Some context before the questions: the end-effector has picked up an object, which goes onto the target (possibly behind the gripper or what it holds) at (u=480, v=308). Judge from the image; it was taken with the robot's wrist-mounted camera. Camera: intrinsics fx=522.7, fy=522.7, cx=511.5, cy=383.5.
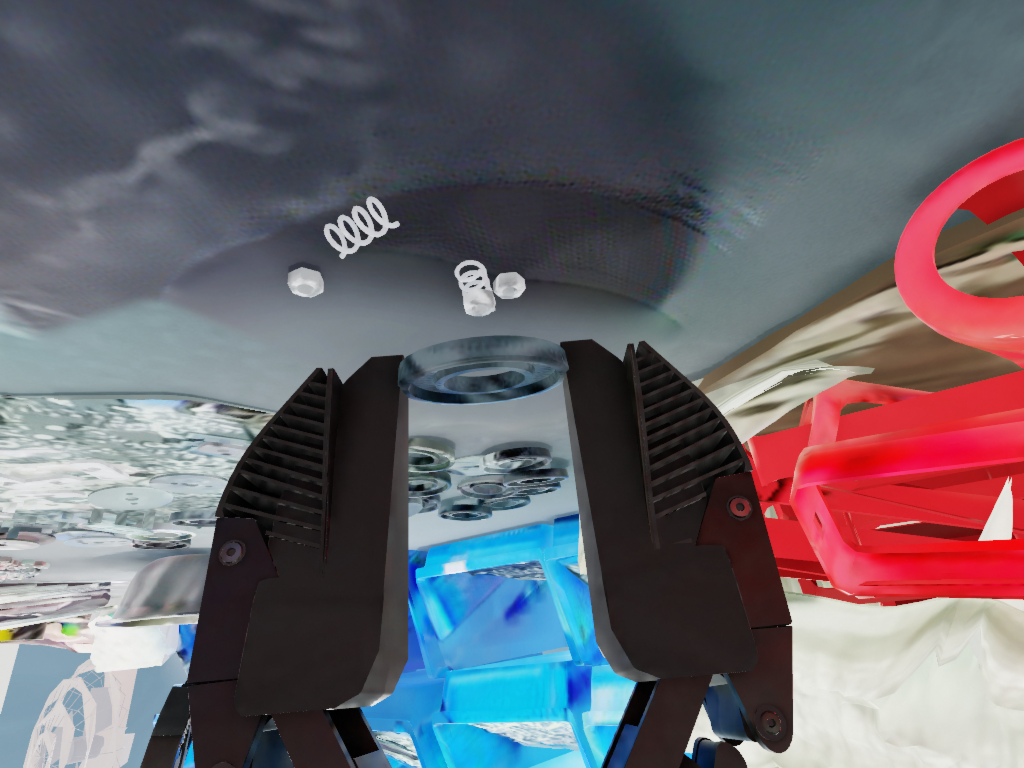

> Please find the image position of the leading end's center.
[483, 364]

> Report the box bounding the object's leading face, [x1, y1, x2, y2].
[398, 335, 565, 387]

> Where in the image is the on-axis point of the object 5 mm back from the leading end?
[484, 381]

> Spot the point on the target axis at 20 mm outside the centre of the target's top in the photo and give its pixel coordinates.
[485, 367]

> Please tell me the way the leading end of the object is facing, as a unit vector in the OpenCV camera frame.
[-0.10, -0.96, 0.25]

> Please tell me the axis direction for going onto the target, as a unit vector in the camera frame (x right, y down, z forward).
[-0.09, -0.90, 0.42]

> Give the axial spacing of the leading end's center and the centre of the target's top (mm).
20.3

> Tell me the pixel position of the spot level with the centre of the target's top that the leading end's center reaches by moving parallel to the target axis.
[478, 304]

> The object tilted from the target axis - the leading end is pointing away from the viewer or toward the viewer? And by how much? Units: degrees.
10 deg toward

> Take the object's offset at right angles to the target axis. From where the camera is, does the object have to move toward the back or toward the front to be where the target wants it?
back

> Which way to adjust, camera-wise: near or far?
Far.

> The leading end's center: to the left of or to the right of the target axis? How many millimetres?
0.5 mm left
